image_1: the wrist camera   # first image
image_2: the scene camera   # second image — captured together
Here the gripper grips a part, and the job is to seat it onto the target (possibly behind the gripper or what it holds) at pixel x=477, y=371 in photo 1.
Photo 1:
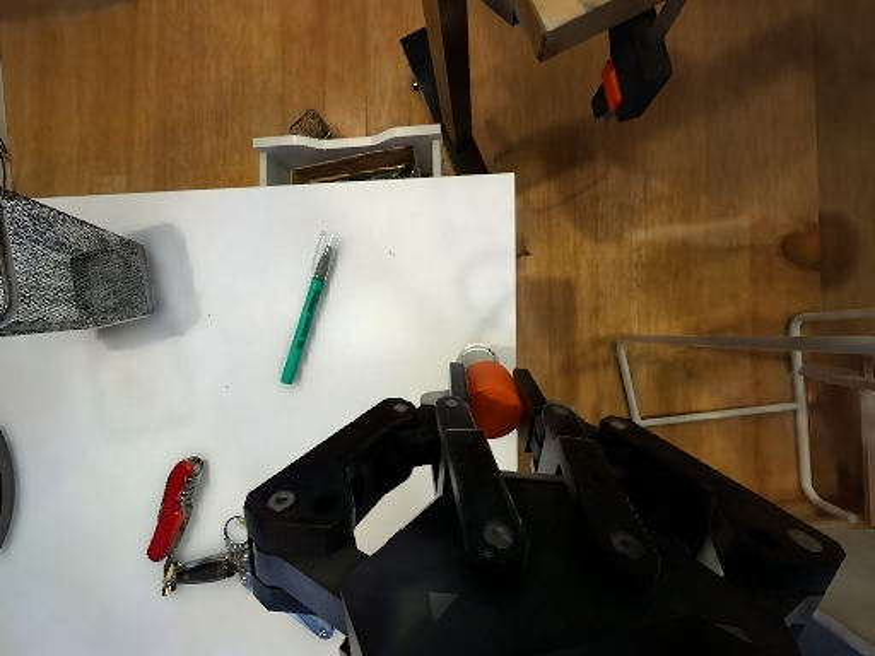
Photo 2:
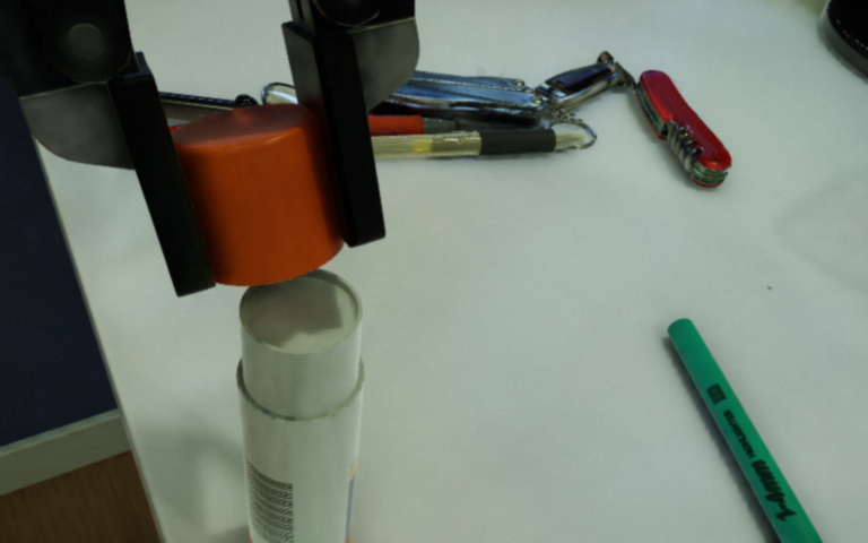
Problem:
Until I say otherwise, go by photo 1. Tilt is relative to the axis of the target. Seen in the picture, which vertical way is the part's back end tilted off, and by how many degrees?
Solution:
Down, 20°
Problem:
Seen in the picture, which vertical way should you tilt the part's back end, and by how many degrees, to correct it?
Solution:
Up, 20°
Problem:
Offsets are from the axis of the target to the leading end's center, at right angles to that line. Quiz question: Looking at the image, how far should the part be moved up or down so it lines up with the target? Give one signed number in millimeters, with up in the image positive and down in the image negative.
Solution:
+5.5 mm
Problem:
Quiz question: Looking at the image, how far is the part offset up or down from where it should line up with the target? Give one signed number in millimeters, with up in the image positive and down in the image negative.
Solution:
-5.5 mm
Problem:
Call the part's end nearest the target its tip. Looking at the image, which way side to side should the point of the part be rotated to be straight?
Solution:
Right
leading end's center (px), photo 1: (485, 385)
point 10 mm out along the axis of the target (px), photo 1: (478, 374)
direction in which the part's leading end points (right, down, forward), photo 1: [0.02, -0.33, 0.94]
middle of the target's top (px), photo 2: (301, 307)
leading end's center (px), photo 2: (273, 252)
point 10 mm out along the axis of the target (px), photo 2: (301, 270)
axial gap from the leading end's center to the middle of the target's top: 11.1 mm
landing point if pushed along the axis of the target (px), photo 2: (274, 294)
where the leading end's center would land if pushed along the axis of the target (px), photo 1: (484, 382)
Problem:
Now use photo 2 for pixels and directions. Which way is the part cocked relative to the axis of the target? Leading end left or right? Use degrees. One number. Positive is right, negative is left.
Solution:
11
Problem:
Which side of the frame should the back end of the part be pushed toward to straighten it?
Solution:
Right
